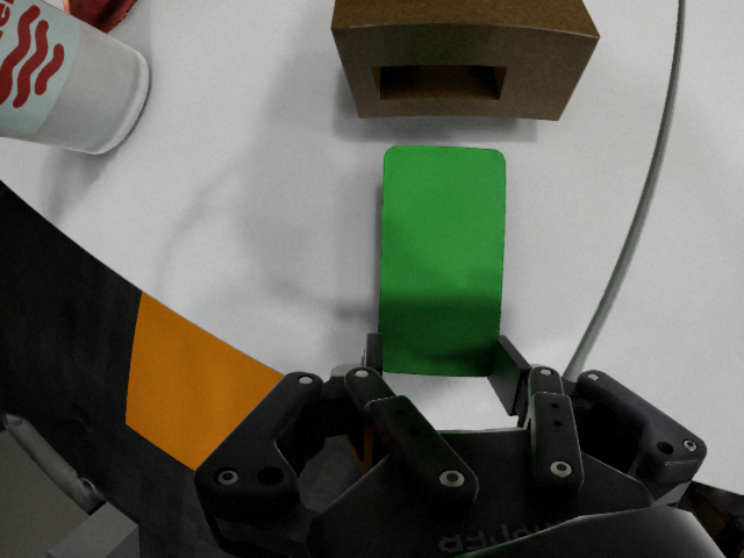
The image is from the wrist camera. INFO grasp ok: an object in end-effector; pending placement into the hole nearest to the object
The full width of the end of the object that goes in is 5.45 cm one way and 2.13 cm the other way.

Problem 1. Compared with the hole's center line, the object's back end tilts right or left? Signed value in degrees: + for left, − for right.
3.3
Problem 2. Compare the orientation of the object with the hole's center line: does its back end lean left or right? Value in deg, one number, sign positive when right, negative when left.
-3.3
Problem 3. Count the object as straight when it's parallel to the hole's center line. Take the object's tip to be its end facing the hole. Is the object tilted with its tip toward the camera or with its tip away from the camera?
It's tilted 16.0° with its tip toward the camera.
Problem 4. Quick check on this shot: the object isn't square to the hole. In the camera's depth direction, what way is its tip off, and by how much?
Toward the camera, 16.0°
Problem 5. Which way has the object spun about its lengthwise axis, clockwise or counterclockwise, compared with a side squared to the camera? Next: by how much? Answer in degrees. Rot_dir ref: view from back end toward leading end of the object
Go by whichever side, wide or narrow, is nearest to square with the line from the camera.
clockwise, 2.5°
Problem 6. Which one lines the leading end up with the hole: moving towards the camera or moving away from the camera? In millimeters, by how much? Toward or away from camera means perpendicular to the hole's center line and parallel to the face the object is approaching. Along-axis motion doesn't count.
towards, 27 mm
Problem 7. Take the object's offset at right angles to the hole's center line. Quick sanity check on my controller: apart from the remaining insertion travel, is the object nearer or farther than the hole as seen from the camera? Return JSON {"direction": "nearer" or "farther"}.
{"direction": "farther"}
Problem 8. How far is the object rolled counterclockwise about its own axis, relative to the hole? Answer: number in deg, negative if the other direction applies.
0.2
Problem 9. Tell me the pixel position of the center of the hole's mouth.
(439, 82)
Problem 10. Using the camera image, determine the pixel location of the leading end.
(444, 151)
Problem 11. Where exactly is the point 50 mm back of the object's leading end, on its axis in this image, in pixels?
(442, 258)
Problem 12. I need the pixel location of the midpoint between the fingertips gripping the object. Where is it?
(435, 349)
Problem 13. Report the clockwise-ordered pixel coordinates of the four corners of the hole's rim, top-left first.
(370, 67), (507, 67), (499, 100), (377, 100)
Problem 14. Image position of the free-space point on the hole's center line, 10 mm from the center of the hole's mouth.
(440, 100)
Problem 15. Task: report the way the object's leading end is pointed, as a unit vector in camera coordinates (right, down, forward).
[0.03, -0.99, -0.10]
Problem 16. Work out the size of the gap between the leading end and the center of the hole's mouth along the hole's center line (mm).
19 mm
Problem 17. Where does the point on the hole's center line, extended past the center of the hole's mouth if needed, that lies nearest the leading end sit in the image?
(442, 117)
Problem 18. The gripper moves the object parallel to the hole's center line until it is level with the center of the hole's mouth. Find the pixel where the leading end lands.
(442, 118)
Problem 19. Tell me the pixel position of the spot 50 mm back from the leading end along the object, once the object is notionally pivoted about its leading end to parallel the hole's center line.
(448, 255)
